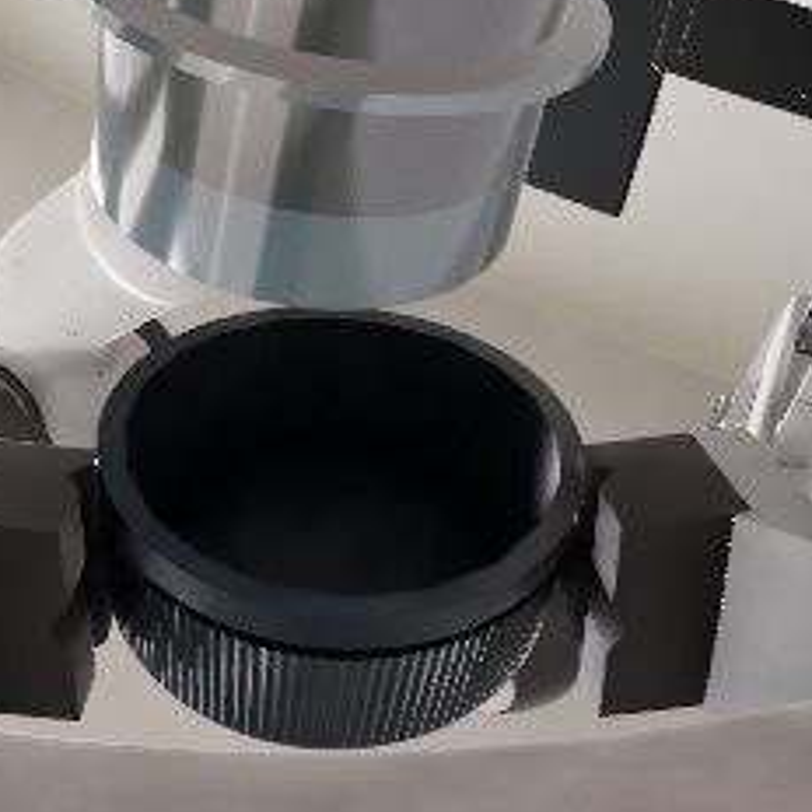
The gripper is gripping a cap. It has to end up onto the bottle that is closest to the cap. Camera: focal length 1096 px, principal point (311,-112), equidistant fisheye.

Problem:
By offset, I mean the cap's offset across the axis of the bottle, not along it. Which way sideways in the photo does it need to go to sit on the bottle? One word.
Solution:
left

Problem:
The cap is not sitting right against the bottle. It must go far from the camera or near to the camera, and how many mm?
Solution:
Far from the camera, by 7.4 mm.

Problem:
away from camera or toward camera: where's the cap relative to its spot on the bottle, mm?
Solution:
toward camera, 7.4 mm

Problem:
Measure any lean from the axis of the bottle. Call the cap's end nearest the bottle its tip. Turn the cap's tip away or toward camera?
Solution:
toward

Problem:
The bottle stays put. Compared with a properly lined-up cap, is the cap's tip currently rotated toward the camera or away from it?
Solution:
The tip is rotated 4° away from the camera.

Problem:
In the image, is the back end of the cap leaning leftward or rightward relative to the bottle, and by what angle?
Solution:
Rightward, 5°
